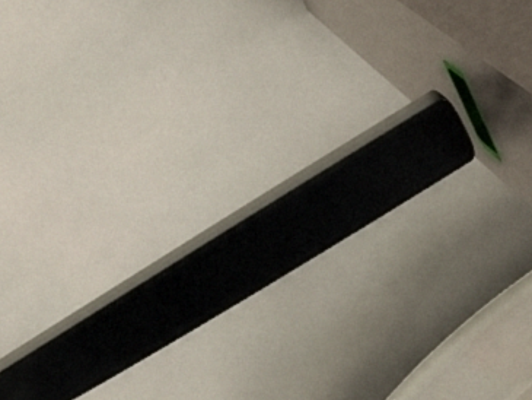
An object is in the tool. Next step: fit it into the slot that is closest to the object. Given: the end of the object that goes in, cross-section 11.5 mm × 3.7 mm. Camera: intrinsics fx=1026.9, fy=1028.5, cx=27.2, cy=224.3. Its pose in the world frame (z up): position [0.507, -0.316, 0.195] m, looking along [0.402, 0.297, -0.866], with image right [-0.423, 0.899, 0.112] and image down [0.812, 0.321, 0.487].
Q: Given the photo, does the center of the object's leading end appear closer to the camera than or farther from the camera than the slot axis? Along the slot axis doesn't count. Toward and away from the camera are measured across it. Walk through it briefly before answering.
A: Leading end at (459, 121), slot at (472, 110)
Gap along the axis ≈ 2.4 mm
Pushed straight in, it lands at (476, 111)
Its miss has a component of 2.9 px closer to the camera
Scale that way ≈ 1.81 px/mm
Offset = 2.9 / 1.81 = 1.6 mm
So: Closer
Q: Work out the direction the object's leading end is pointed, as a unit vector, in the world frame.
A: [-0.86, 0.51, 0.02]
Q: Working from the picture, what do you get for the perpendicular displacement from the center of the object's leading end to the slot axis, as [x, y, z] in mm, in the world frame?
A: [0.3, 0.6, -1.5]
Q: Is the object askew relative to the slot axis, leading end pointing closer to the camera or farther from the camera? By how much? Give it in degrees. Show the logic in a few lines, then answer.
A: If it were straight, the object would be seen about 78° from end-on
It's seen about 80° from end-on
Its rear end leans 80 - 78 = 2° farther from the camera, so its leading end points closer to the camera
So: 2° closer
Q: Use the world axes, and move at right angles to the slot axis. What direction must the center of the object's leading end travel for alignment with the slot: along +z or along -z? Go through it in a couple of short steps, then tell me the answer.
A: Move down in the image ≈ -0.3 mm, along [0.43, 0.69, 0.58]
Move farther from the camera ≈ 1.6 mm, along [0.31, 0.49, -0.81]
z: -0.3 × 0.58 + 1.6 × -0.81 = -1.5 mm
So: -z
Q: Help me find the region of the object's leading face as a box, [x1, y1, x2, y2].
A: [437, 84, 480, 157]
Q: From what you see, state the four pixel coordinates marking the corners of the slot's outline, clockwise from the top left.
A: (446, 66), (464, 80), (497, 154), (479, 139)
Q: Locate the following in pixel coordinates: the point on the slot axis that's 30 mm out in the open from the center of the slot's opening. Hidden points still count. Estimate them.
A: (270, 229)
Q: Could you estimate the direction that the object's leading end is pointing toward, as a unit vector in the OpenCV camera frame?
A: [0.83, -0.52, -0.21]
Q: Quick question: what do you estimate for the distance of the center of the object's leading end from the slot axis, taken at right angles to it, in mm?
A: 1.6
